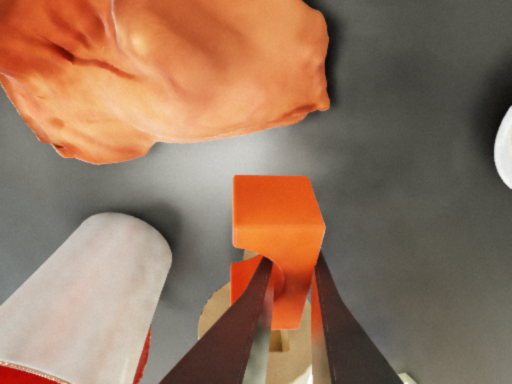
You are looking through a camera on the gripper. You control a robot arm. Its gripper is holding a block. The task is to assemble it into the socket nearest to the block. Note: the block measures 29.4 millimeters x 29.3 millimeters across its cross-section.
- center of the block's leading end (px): (262, 300)
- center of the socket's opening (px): (259, 324)
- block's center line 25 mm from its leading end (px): (267, 264)
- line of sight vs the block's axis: 35°
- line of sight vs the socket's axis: 31°
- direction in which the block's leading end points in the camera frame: [-0.06, 0.80, 0.60]
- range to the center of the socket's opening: 19.2 cm
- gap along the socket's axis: 37.7 mm
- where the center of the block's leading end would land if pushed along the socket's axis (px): (258, 343)
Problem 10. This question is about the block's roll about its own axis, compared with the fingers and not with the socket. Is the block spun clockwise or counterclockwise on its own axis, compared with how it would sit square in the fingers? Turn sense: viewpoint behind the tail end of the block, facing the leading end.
counterclockwise
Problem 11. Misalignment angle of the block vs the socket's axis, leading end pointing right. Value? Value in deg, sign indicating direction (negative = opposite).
-1
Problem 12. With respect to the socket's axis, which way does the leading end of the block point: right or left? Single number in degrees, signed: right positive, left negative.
-1
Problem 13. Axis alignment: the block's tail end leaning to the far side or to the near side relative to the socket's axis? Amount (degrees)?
0°
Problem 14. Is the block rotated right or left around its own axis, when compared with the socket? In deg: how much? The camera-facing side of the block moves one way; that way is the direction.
1° right
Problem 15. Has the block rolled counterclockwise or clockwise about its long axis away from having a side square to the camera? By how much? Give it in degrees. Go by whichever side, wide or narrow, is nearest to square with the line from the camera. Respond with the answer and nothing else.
11° counterclockwise
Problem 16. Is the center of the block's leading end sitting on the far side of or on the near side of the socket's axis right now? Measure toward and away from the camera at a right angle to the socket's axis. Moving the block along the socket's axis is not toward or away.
near side
